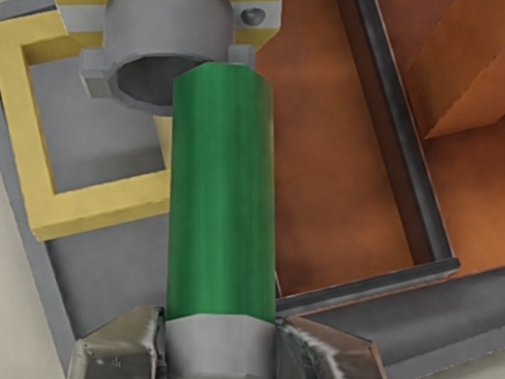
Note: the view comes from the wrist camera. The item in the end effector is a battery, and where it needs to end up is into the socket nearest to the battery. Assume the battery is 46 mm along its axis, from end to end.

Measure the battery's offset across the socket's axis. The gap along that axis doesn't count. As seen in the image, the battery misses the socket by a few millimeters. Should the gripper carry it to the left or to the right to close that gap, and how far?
To the left, 8 mm
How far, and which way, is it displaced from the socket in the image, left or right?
8 mm right
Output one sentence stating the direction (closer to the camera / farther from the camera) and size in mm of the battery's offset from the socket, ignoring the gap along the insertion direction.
The battery is 4 mm closer to the camera.
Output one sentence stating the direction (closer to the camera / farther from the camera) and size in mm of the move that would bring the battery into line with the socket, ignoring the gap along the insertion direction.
Move it 4 mm farther from the camera.
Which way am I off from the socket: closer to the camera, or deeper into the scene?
Closer to the camera.
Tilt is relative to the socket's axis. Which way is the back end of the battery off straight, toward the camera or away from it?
Toward the camera, by 3°.
